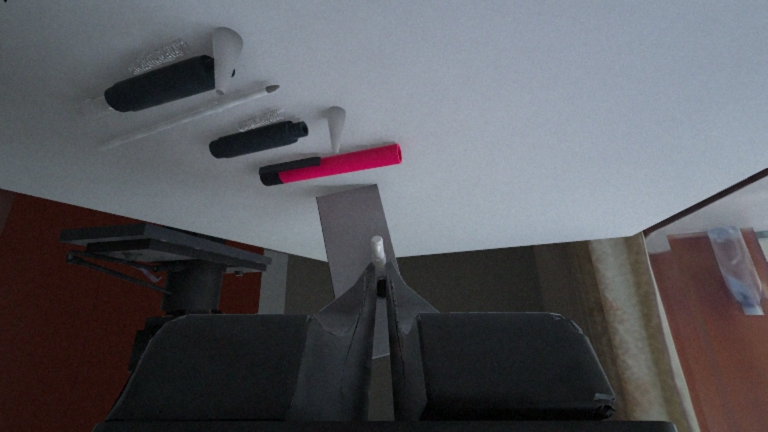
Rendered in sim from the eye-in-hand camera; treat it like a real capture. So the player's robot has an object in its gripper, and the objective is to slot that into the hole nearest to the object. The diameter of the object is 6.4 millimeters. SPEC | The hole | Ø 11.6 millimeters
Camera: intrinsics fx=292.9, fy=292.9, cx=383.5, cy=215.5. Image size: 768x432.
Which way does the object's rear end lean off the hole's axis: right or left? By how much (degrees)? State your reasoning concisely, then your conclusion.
Leading end at (380, 267)
20 mm back along its center line: (377, 241)
If it were straight, that would be at (378, 261)
The difference has a component of 2.2 px left
At about 2.27 px/mm, that's 2.2 / 2.27 = 1.0 mm
Its rear end leans asin(1.0 / 20) = 3° that way, so its leading end points right
Answer: 3° left

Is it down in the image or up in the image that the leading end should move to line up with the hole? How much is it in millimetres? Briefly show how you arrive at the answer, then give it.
Leading end at (380, 267), hole at (382, 287)
Gap along the axis ≈ 29.6 mm
Pushed straight in, it lands at (381, 273)
Its miss has a component of 13.9 px up in the image
Scale that way ≈ 1.73 px/mm
Offset = 13.9 / 1.73 = 8.0 mm
Answer: 8.0 mm down

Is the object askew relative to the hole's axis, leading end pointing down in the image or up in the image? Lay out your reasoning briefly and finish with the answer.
Leading end at (380, 267)
20 mm back along its center line: (377, 241)
If it were straight, that would be at (378, 261)
The difference has a component of 20.9 px up in the image
At about 2.25 px/mm, that's 20.9 / 2.25 = 9.3 mm
Its rear end leans asin(9.3 / 20) = 28° that way, so its leading end points down in the image
Answer: Down

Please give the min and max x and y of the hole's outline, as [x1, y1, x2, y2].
[373, 277, 392, 297]

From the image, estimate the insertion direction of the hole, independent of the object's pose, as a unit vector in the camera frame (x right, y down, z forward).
[0.01, 0.29, 0.96]

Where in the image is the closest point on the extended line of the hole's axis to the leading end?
(381, 284)
